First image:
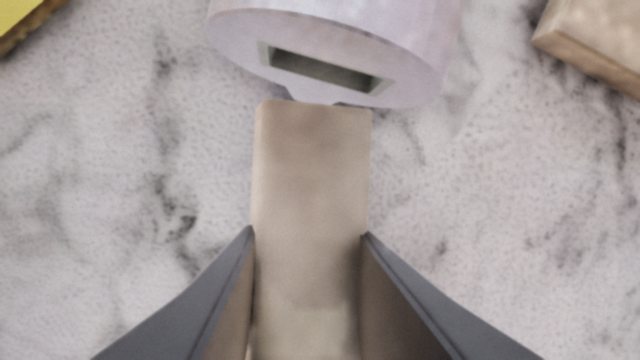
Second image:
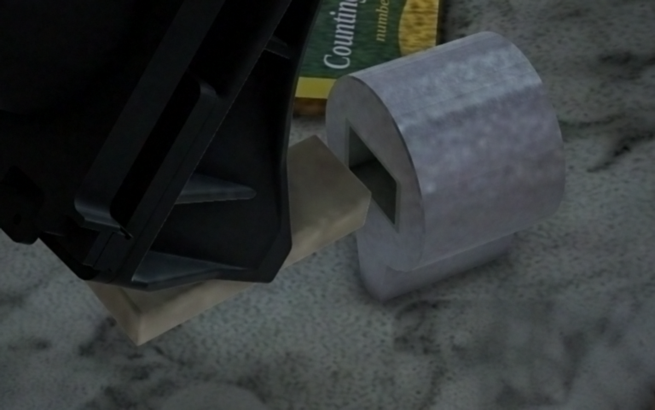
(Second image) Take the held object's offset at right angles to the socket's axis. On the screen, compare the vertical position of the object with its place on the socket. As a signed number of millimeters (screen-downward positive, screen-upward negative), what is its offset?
-2 mm
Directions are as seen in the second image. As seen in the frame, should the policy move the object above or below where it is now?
Below
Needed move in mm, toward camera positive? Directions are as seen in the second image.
-1 mm
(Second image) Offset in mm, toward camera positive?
1 mm
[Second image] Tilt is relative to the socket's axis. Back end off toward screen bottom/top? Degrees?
Toward screen bottom, 7°
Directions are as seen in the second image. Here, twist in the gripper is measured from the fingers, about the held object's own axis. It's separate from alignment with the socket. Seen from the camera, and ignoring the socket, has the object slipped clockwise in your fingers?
Yes
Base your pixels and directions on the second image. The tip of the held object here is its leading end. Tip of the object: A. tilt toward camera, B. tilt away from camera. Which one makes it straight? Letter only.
A
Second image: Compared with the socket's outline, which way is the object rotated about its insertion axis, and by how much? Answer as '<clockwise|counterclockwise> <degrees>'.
clockwise 11
